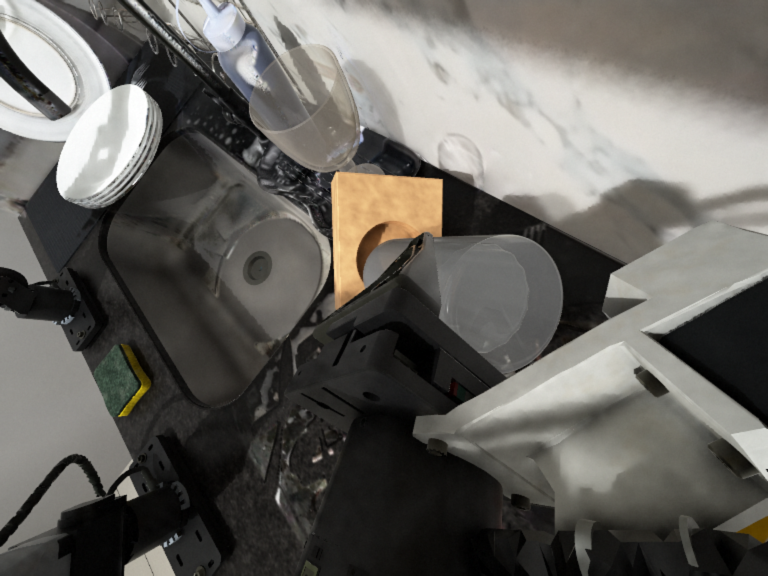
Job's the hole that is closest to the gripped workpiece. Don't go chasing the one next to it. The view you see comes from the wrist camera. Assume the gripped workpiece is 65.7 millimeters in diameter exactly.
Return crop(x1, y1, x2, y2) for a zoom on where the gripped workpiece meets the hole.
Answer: crop(330, 160, 570, 400)
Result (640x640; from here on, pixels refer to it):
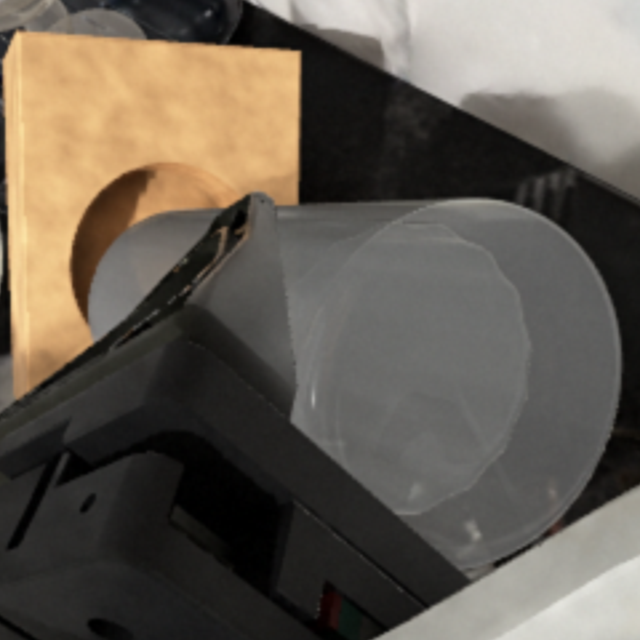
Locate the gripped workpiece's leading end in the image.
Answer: [182, 308]
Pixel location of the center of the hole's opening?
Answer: [170, 267]
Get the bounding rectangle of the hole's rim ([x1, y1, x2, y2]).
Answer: [70, 162, 264, 368]
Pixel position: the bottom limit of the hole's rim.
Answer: [155, 367]
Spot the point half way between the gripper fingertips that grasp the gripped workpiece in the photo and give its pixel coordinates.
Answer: [342, 306]
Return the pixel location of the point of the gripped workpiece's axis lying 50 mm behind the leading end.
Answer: [242, 325]
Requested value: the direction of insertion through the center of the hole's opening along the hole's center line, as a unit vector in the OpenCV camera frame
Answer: [-0.29, -0.12, 0.95]
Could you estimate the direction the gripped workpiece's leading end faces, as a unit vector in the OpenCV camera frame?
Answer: [-0.28, -0.14, 0.95]
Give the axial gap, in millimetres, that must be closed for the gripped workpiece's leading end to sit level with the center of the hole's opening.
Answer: Unclear at this size: probably 6 to 33 mm. A closer look would help.
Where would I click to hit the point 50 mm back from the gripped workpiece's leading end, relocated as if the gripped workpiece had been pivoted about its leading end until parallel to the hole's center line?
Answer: [243, 321]
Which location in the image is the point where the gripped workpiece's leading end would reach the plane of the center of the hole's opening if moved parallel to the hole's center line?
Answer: [172, 305]
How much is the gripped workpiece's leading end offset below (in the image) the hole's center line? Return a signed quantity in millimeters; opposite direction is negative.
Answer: +13
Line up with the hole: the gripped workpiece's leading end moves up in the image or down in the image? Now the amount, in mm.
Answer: up, 13 mm
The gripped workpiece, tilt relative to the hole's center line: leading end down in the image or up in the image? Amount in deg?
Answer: up, 1 degree
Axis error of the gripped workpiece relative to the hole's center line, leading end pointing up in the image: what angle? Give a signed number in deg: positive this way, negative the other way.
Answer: +1
